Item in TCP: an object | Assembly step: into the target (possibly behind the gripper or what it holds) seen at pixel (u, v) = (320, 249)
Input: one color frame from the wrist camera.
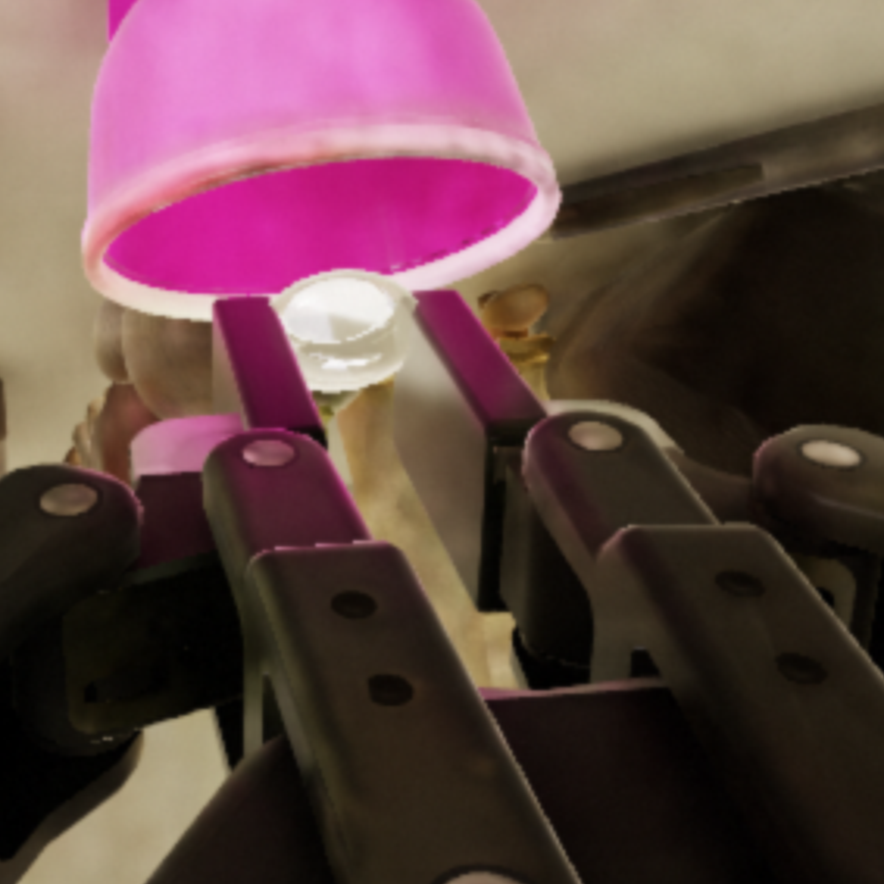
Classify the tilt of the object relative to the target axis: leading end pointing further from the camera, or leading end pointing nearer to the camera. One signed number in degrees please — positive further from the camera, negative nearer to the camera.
21

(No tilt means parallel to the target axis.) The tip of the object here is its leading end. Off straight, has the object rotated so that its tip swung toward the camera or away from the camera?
Away from the camera

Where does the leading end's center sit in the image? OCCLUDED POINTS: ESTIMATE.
(335,310)

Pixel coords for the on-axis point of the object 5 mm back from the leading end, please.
(342,344)

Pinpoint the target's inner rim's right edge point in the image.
(544,213)

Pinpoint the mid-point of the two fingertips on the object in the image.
(333,369)

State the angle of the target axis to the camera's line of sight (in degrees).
71 degrees

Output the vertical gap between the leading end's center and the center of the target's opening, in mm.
8.1 mm

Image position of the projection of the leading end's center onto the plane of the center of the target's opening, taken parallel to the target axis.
(325,248)

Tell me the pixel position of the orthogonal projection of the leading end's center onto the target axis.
(330,312)
